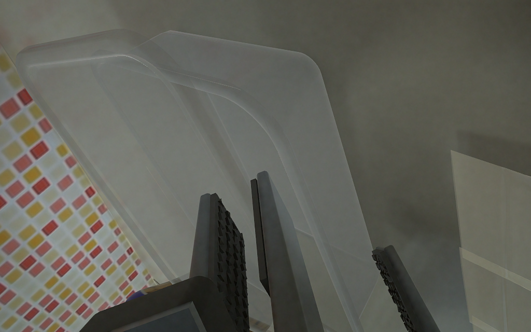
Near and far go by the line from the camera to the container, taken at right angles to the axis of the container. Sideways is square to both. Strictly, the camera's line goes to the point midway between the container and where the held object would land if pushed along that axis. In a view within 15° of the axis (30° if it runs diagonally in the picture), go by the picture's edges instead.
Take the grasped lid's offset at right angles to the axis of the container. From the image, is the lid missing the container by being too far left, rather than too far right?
Yes

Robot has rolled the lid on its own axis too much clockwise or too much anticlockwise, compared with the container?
anticlockwise

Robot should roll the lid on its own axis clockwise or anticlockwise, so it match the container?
clockwise

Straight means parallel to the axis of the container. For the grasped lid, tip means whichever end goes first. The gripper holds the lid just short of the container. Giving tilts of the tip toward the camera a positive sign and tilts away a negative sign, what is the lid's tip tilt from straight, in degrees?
-7°
